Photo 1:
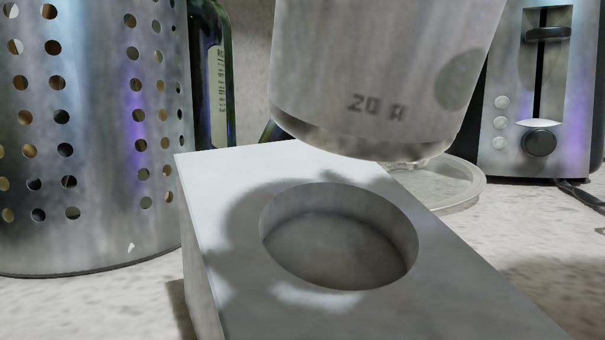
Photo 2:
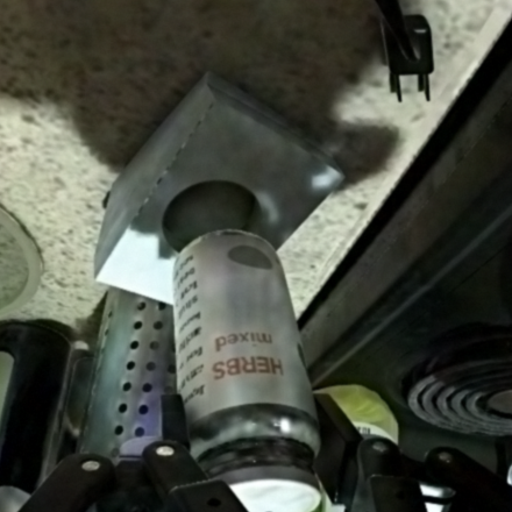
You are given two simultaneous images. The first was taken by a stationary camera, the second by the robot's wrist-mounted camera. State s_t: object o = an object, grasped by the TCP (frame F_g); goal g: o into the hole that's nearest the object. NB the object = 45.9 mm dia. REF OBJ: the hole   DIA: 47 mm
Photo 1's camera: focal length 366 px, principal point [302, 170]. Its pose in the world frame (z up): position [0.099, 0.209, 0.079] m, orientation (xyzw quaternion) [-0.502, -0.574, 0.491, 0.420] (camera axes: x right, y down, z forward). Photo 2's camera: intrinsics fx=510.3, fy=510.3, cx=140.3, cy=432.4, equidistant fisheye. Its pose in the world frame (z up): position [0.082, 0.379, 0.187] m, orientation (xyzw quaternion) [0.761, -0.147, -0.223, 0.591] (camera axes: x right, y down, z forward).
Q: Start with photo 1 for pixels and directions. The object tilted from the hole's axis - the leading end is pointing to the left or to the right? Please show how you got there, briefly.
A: Leading end at [356, 126]
20 mm back along its center line: [375, 43]
If it were straight, that would be at [371, 44]
The difference has a component of 3.3 px to the right
At about 4.53 px/mm, that's 3.3 / 4.53 = 0.7 mm
Its tail end leans asin(0.7 / 20) = 2° that way, so its leading end points to the left
Final answer: left

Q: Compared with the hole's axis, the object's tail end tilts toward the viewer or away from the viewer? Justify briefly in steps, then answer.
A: Leading end at [356, 126]
20 mm back along its center line: [375, 43]
If it were straight, that would be at [371, 44]
The difference has a component of 1.5 px away from the viewer
At about 0.97 px/mm, that's 1.5 / 0.97 = 1.5 mm
Its tail end leans asin(1.5 / 20) = 4° that way, so its leading end points toward the viewer
Final answer: away
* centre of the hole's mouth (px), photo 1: [338, 226]
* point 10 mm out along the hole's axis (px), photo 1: [343, 199]
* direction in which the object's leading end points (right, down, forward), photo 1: [-0.14, 0.88, 0.46]
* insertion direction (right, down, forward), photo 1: [-0.09, 0.85, 0.53]
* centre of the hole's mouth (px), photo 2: [212, 222]
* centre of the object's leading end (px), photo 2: [226, 268]
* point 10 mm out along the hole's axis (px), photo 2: [216, 235]
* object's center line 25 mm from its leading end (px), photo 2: [233, 311]
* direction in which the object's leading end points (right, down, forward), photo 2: [0.00, -0.87, 0.50]
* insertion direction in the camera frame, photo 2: [-0.09, -0.86, 0.50]
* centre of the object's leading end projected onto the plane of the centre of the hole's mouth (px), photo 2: [212, 222]
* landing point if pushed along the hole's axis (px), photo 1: [338, 226]
